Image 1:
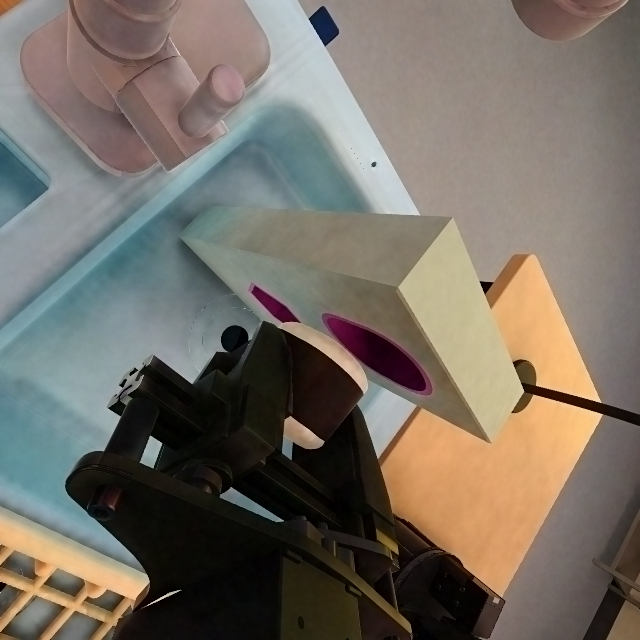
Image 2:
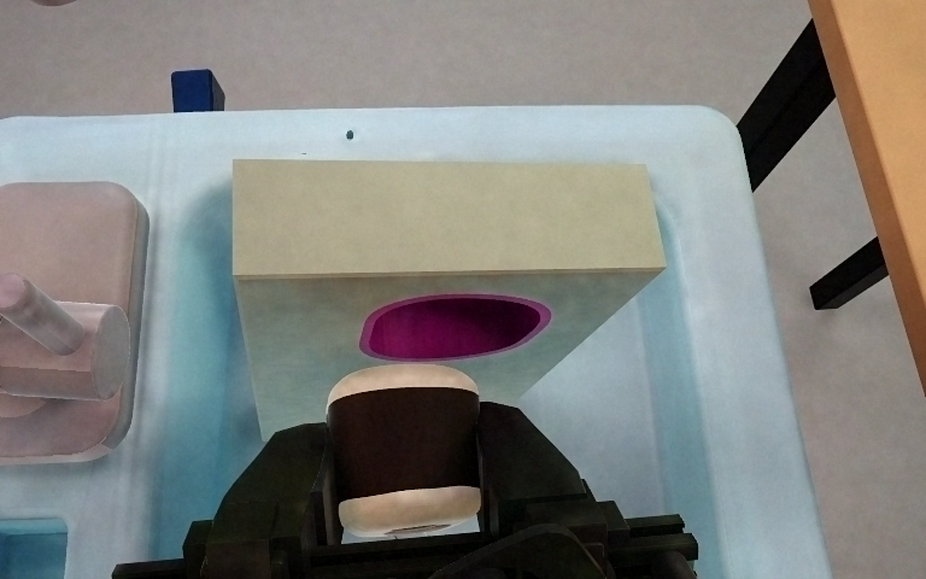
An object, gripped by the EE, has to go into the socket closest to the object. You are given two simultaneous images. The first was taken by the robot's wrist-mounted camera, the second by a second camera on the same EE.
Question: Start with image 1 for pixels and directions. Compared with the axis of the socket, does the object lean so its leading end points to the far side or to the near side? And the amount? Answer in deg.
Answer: 0°
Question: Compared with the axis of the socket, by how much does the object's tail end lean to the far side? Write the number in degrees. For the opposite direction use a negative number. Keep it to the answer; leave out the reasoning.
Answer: 0
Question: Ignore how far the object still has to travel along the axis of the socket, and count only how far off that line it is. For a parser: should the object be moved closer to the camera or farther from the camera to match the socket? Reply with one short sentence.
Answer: It should be moved farther from the camera.
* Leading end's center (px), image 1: (331, 346)
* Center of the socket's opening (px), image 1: (375, 354)
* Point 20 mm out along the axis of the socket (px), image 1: (342, 398)
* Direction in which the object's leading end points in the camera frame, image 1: [0.61, -0.76, 0.23]
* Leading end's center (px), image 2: (396, 378)
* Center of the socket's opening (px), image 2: (451, 331)
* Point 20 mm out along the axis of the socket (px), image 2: (460, 418)
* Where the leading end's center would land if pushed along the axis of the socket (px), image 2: (394, 343)
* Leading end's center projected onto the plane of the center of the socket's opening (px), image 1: (345, 328)
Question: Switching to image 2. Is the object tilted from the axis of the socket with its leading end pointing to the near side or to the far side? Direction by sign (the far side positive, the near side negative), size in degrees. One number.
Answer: 0
